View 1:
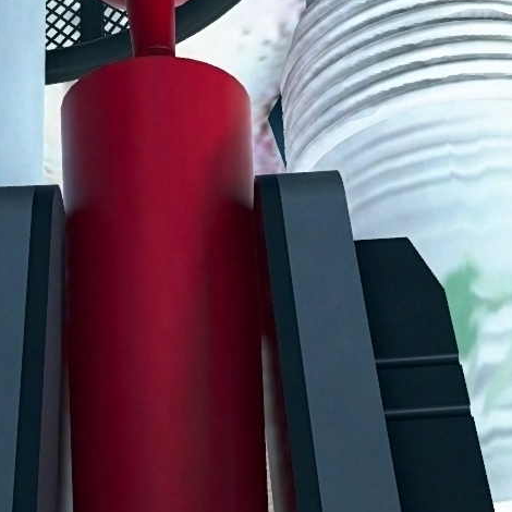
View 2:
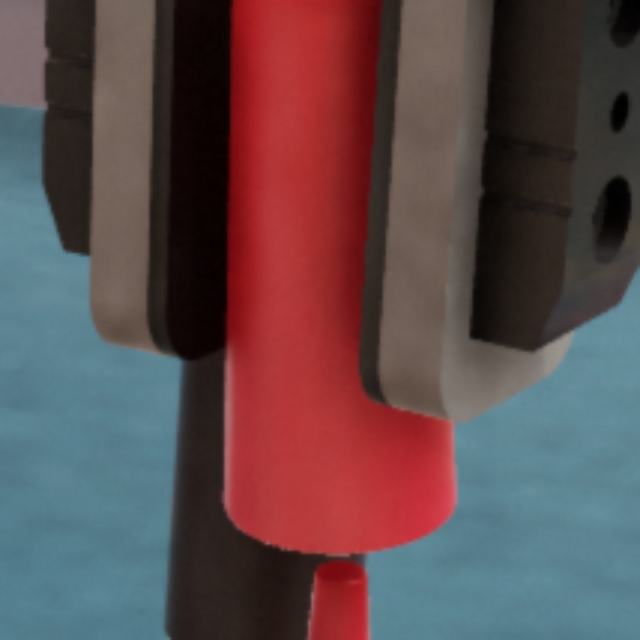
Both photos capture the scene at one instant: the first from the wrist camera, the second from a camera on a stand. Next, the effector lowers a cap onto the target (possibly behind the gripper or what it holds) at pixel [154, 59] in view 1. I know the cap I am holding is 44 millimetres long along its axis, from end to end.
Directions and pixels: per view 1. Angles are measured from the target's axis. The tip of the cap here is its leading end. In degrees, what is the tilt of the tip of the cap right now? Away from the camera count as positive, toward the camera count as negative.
-3°
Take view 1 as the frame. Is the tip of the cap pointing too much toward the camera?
Yes
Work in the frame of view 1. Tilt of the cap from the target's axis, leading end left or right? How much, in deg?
0 degrees
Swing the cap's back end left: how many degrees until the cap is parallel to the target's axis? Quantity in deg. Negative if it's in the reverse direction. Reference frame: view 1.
0
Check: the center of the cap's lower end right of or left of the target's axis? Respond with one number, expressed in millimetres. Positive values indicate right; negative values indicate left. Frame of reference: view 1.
0.0
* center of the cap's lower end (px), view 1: (156, 109)
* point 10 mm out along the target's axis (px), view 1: (157, 147)
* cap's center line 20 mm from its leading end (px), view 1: (163, 310)
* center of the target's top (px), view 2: (340, 570)
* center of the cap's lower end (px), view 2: (340, 502)
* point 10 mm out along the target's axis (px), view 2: (342, 449)
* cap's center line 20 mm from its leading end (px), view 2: (336, 259)
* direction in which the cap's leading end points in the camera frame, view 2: [0.01, 0.94, 0.35]
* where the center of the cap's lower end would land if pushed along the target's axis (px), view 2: (339, 570)
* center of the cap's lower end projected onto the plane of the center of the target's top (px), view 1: (154, 60)
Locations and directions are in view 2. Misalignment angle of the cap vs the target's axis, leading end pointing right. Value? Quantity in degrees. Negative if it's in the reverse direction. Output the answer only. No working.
1
